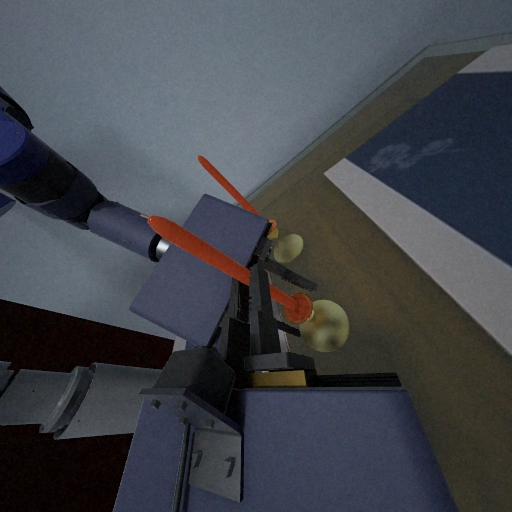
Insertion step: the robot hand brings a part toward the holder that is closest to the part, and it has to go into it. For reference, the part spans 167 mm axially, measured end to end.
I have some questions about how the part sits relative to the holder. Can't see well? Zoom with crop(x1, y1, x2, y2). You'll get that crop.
crop(240, 260, 340, 360)
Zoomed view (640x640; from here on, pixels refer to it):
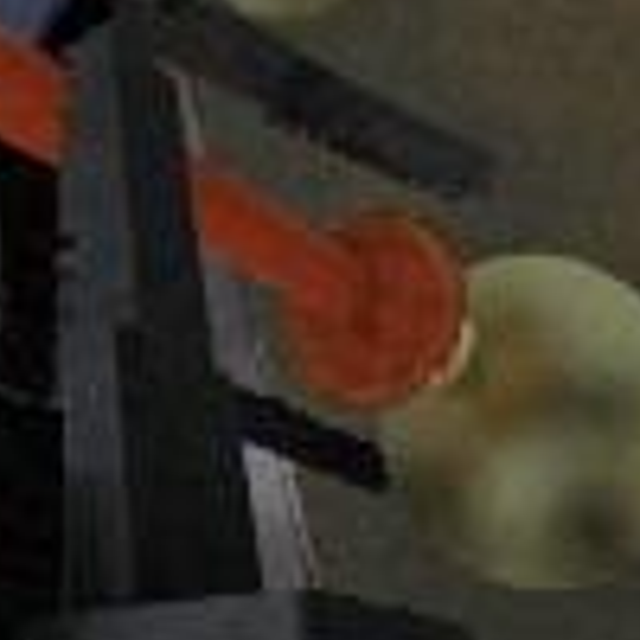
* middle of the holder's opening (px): (368, 303)
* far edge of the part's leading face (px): (302, 262)
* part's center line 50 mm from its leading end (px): (183, 192)
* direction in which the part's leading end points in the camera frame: [0.56, 0.44, 0.70]
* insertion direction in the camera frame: [0.63, 0.50, 0.60]
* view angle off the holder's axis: 33.3°
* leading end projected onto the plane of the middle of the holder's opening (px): (333, 282)

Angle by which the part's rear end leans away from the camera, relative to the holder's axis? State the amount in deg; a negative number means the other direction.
-7.6

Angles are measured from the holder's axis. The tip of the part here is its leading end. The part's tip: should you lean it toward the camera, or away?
toward

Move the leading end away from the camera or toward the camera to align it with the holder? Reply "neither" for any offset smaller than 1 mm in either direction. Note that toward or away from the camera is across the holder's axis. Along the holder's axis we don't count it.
toward

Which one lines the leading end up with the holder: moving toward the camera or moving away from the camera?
toward
